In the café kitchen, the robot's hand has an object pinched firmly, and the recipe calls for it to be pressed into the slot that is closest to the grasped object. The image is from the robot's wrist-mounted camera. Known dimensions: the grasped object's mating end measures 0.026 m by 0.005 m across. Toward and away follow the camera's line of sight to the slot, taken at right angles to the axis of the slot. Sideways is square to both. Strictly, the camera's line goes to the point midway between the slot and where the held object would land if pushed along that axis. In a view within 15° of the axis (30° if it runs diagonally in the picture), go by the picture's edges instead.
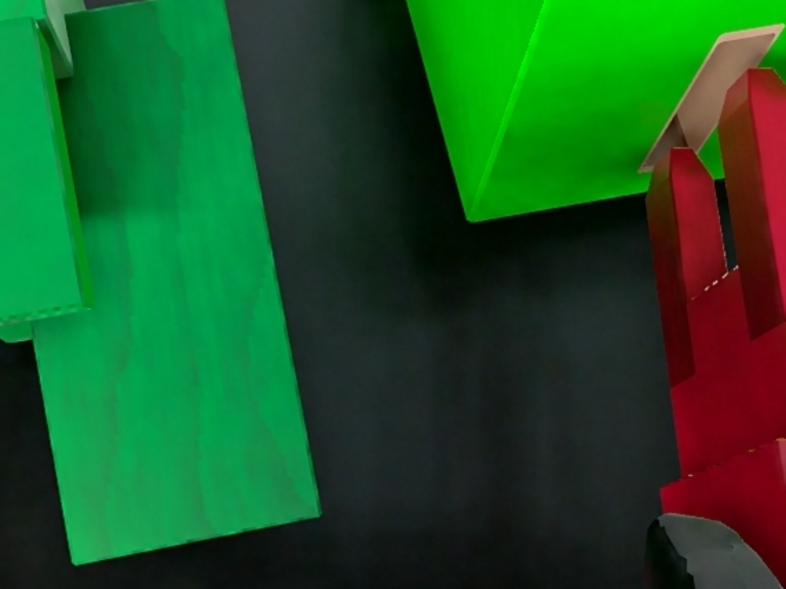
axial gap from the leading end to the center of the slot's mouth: 1.5 mm
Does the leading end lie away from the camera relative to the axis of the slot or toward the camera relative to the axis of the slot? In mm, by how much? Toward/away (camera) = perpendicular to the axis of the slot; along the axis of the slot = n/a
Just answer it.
away, 0.2 mm
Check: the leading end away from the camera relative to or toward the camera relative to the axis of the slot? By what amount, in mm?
away, 0.2 mm
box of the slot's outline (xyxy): [642, 32, 777, 167]
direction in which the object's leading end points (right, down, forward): [-0.02, -0.94, 0.34]
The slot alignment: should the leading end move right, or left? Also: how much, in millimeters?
0.0 mm
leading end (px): [709, 119]
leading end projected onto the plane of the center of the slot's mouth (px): [704, 106]
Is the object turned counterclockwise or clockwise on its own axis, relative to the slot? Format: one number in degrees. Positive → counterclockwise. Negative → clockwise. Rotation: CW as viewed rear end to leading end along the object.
-5
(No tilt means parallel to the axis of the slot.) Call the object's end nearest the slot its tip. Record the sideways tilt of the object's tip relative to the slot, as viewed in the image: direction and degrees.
Right, 10°
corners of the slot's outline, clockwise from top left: [718, 42], [777, 32], [691, 158], [642, 167]
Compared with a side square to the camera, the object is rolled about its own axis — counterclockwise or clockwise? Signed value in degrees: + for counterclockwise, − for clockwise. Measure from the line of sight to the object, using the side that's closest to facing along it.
-27
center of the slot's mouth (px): [703, 106]
